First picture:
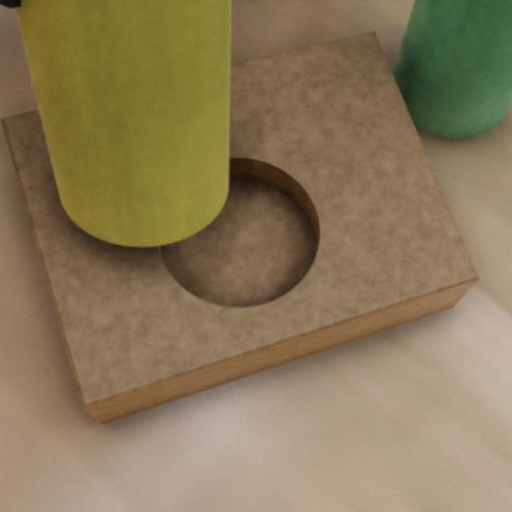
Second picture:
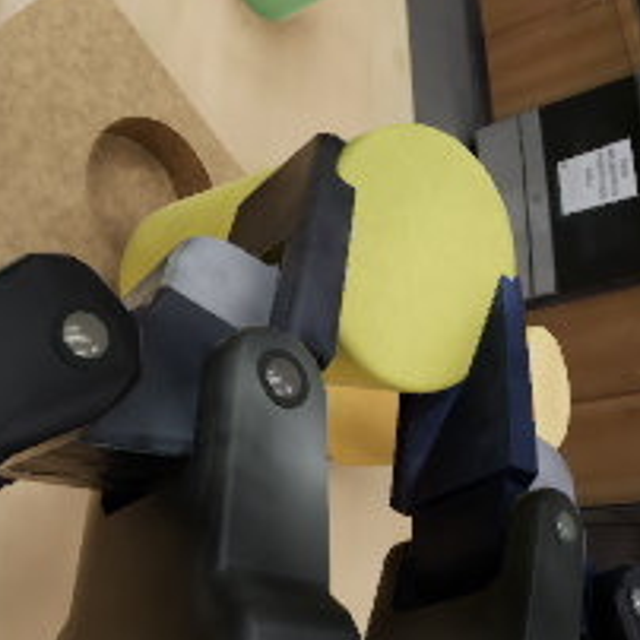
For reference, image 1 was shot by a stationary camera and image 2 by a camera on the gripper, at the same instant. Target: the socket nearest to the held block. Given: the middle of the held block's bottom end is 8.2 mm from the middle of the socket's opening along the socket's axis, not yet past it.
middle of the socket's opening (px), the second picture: (155, 195)
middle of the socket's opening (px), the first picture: (239, 230)
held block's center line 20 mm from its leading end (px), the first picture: (138, 121)

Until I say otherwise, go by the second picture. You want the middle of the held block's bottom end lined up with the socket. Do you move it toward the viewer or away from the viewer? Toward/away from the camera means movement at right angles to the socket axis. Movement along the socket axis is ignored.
away

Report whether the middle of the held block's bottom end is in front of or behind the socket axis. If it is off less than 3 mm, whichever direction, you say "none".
in front
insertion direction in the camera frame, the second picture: [-0.71, 0.29, 0.65]
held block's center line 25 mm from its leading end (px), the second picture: (254, 279)
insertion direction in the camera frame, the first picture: [-0.15, 0.30, 0.94]
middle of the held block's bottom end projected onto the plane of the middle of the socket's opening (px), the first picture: (149, 200)
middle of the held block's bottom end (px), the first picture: (146, 186)
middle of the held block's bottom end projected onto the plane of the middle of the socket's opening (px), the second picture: (174, 290)

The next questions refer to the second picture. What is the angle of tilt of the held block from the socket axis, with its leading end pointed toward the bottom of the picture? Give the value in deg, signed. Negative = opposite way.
-2.3

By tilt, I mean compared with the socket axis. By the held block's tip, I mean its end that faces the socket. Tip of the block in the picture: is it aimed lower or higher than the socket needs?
higher
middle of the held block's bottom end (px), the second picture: (198, 284)

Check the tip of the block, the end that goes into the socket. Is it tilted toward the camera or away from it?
Away from it

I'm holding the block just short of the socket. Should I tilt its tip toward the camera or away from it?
Toward the camera.
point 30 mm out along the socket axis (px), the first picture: (239, 177)

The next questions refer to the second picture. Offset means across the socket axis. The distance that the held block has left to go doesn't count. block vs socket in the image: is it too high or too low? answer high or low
low
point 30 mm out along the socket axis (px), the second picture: (246, 158)

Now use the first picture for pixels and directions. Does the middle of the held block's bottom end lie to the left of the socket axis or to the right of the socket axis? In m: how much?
0.0203 m left

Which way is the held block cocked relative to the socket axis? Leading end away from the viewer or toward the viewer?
toward

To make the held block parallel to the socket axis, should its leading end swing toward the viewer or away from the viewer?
away
